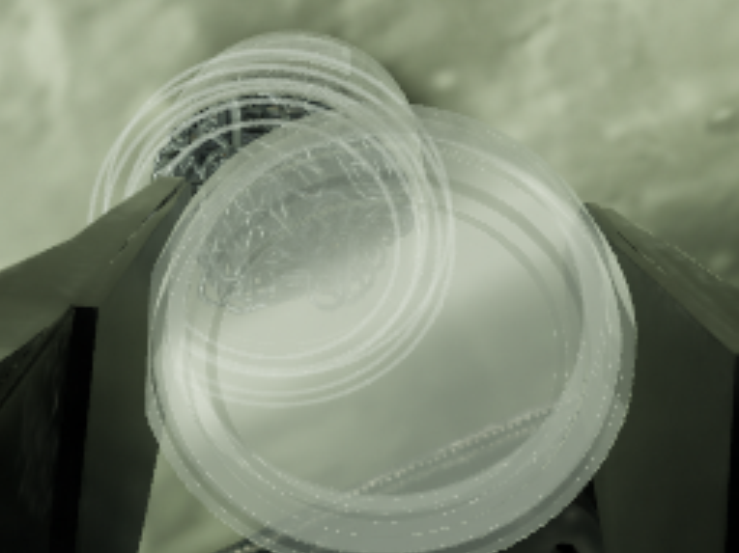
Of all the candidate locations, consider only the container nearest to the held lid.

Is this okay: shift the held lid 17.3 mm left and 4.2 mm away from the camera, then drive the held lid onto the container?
Yes. It's already straight, so go ahead.
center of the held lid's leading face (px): [384, 324]
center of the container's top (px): [271, 246]
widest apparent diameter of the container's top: 303 px
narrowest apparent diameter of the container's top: 279 px
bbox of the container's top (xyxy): [121, 99, 422, 380]
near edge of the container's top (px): [285, 98]
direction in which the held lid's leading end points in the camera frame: [0.00, -0.30, 0.95]
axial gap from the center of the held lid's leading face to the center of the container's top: 32.7 mm
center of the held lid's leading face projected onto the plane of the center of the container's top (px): [381, 233]
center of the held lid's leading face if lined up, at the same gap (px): [248, 340]
